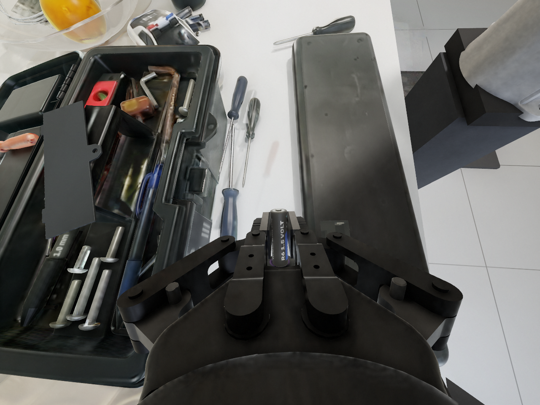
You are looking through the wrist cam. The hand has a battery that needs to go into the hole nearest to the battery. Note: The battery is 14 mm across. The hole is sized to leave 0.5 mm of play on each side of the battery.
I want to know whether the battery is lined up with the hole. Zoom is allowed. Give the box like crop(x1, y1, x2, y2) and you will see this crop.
crop(240, 200, 340, 300)
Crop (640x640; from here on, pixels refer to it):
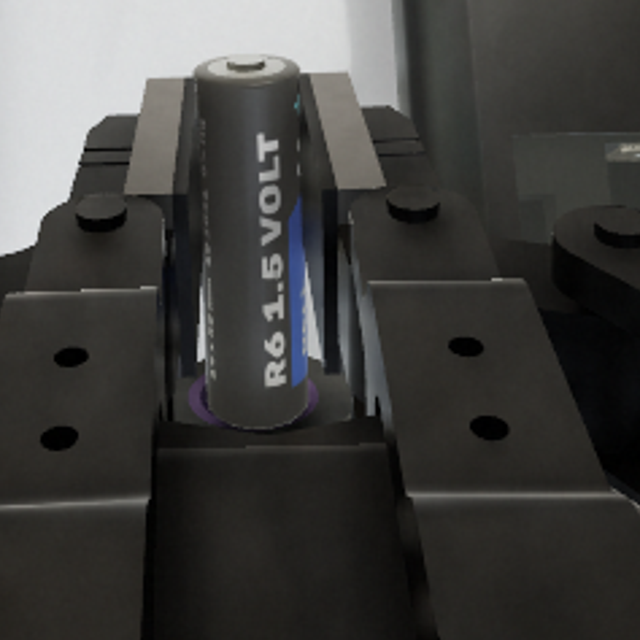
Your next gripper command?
Move the battery 0.7 mm left and 3.9 mm to the far side. Then push it straight in.
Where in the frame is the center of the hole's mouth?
(252, 395)
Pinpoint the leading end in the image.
(258, 403)
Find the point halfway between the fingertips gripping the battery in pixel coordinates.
(250, 164)
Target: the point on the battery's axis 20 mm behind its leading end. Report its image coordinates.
(253, 269)
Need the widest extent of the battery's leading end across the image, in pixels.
101
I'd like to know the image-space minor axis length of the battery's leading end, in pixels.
55
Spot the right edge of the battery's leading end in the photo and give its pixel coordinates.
(308, 402)
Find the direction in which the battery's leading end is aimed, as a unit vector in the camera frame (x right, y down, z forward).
[0.04, 0.97, 0.23]
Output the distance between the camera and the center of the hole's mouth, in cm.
17.8 cm
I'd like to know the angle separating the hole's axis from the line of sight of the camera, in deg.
59
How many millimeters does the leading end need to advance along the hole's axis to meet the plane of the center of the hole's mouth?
1.0 mm
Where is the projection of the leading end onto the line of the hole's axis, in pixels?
(252, 388)
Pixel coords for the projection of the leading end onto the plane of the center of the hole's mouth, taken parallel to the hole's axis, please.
(258, 410)
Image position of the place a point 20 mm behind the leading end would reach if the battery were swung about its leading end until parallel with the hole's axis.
(254, 269)
